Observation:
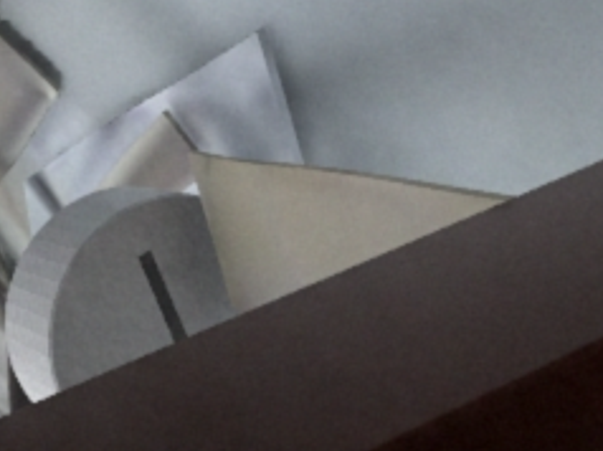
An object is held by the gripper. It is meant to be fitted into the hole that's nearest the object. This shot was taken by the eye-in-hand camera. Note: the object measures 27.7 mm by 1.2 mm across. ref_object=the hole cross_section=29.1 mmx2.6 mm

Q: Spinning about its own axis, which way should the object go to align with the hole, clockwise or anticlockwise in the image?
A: It should go anticlockwise.
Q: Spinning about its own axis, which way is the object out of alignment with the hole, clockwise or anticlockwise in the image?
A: It's out clockwise.
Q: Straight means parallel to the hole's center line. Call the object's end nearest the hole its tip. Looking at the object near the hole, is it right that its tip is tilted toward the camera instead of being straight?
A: No
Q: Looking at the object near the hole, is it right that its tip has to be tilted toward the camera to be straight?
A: Yes
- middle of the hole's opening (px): (176, 328)
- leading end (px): (211, 227)
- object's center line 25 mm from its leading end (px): (247, 239)
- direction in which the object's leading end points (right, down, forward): [-0.26, 0.07, 0.96]
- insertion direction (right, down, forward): [-0.52, 0.03, 0.86]
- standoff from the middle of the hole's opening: 3.1 mm
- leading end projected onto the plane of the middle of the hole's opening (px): (203, 225)
